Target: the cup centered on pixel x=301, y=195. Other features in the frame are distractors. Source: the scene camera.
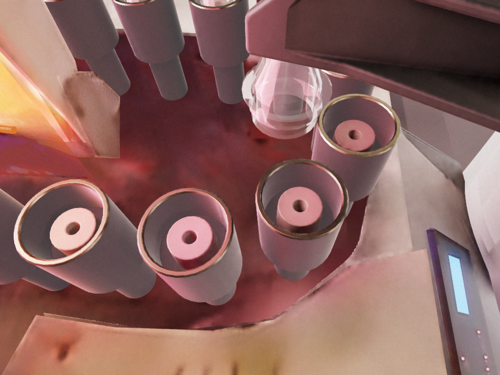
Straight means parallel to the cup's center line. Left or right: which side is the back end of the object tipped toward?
Right
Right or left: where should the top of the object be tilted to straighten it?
left
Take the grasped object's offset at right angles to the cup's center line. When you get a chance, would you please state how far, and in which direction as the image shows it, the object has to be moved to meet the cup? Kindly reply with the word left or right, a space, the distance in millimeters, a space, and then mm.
right 9 mm
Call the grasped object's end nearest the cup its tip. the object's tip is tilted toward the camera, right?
yes
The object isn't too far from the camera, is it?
Yes, it is.
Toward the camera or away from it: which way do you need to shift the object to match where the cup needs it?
Toward
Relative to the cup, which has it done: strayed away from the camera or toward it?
away
